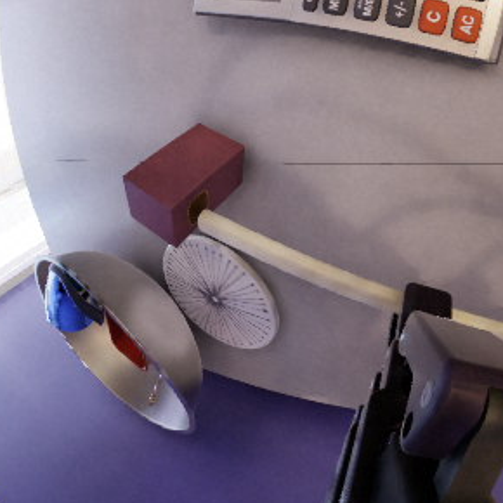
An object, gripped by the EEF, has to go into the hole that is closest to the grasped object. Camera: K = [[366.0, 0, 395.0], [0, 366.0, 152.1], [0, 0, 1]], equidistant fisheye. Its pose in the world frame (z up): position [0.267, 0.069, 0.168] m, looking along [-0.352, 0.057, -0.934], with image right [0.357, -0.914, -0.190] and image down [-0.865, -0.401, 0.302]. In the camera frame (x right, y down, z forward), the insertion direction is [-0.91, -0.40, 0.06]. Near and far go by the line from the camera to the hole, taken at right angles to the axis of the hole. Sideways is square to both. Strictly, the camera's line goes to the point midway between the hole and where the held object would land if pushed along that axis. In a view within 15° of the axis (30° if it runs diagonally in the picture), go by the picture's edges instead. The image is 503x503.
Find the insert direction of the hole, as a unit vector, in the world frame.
[0.00, 1.00, 0.00]

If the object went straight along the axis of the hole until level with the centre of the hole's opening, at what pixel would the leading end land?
[191, 212]

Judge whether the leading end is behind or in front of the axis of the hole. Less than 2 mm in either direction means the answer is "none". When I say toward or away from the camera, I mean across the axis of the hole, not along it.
in front

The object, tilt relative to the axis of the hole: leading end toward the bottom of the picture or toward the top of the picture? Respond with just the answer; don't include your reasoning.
down

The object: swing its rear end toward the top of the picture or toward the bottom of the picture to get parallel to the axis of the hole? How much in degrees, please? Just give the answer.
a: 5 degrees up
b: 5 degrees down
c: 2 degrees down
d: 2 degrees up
b

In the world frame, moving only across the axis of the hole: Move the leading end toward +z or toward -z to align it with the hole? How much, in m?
-z, 0.0057 m

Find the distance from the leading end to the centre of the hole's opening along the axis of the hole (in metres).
0.0066 m

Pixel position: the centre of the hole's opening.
[198, 208]

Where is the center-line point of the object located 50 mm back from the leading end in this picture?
[294, 259]

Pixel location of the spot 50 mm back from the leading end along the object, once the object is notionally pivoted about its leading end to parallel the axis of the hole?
[290, 268]

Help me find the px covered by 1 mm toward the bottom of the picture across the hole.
2.0

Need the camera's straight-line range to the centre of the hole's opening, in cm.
19.2 cm

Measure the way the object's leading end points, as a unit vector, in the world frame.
[-0.05, 1.00, 0.07]

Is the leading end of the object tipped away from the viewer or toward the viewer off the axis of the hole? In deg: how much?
toward, 1 degree

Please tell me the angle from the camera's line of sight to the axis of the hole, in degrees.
63 degrees
